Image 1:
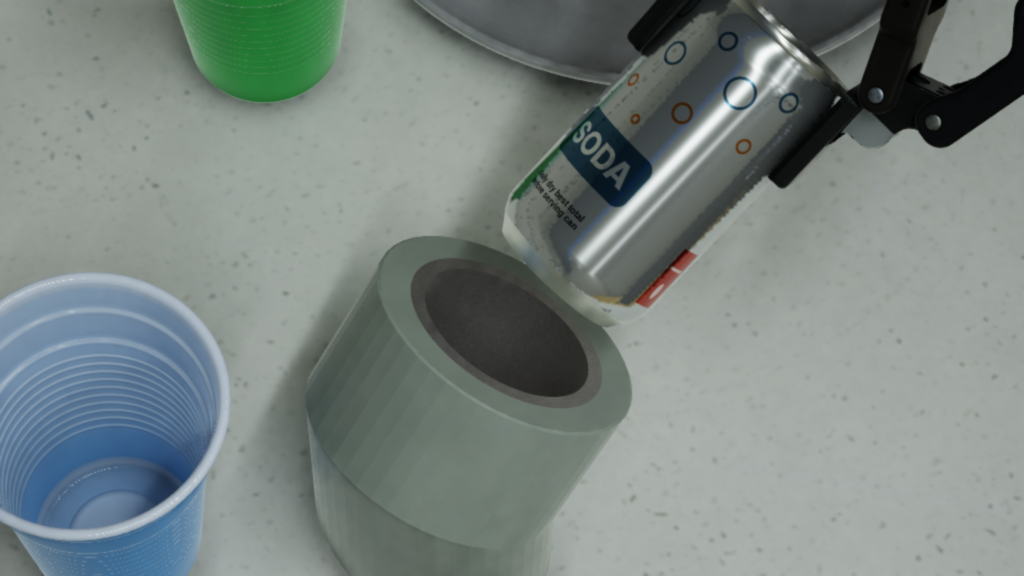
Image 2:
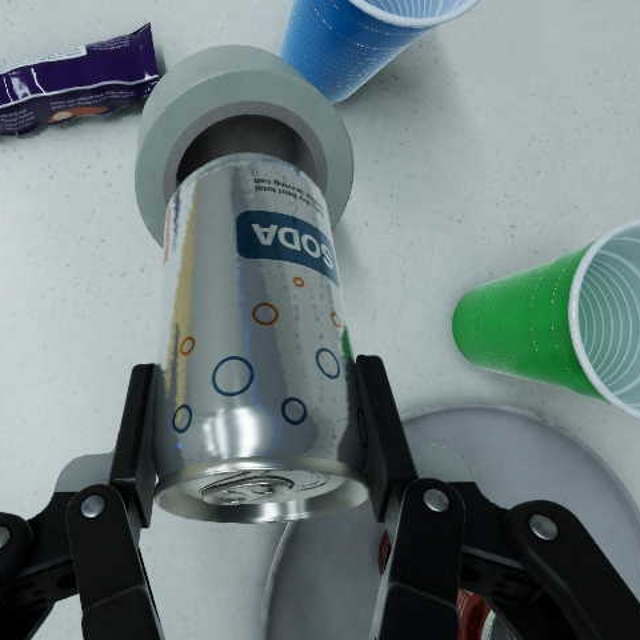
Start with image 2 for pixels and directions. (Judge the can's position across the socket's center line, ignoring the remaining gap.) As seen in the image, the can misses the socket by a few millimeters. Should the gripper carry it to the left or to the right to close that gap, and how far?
To the right, 2 mm

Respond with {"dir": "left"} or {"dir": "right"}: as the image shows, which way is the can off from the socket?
{"dir": "left"}

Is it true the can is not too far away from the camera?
Yes

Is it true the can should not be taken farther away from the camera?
No

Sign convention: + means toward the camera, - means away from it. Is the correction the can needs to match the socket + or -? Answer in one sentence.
The correction is -.

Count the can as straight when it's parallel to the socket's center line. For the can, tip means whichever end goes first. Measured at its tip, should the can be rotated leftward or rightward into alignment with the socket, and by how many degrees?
Leftward, 11°

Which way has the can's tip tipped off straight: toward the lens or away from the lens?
Toward the lens, by 18°.
